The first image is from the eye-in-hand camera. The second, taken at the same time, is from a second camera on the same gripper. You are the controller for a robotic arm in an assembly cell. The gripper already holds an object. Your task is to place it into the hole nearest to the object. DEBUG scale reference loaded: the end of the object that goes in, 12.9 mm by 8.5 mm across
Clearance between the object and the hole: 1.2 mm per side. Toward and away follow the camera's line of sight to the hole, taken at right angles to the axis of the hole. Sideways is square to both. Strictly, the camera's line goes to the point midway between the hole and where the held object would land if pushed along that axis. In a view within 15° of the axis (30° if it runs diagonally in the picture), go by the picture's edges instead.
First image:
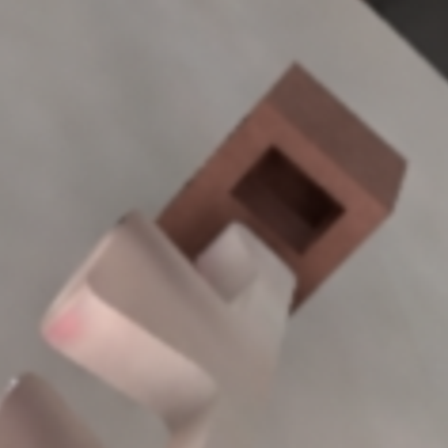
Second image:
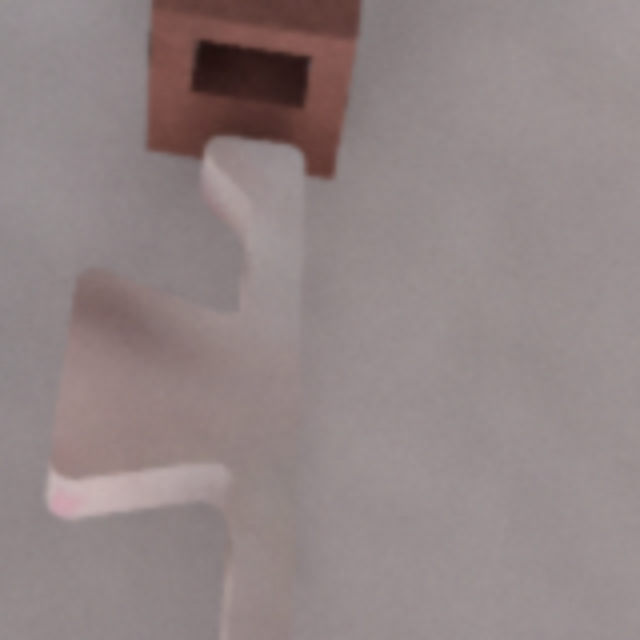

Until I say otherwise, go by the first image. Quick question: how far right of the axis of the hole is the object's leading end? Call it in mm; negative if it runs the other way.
-0.3

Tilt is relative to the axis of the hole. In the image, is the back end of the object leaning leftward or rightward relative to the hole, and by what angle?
Rightward, 4.8°

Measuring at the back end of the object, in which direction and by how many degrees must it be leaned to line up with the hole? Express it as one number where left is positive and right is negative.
+4.8°

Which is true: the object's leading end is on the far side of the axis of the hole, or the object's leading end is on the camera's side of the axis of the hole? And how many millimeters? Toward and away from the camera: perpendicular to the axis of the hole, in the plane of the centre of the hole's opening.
9.8 mm to the far side

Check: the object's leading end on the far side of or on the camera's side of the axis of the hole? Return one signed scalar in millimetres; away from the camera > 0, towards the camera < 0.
9.8
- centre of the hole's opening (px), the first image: (287, 201)
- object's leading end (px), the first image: (247, 264)
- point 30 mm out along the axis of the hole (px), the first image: (244, 273)
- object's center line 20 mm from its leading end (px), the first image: (228, 319)
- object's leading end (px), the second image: (251, 160)
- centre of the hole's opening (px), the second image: (249, 74)
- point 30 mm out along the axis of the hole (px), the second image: (218, 274)
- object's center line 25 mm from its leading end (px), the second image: (242, 326)
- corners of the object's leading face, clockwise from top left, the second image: (208, 133), (303, 146), (293, 186), (201, 174)
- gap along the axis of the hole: 6.5 mm
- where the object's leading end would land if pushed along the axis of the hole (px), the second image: (257, 120)
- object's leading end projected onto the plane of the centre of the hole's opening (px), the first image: (256, 249)
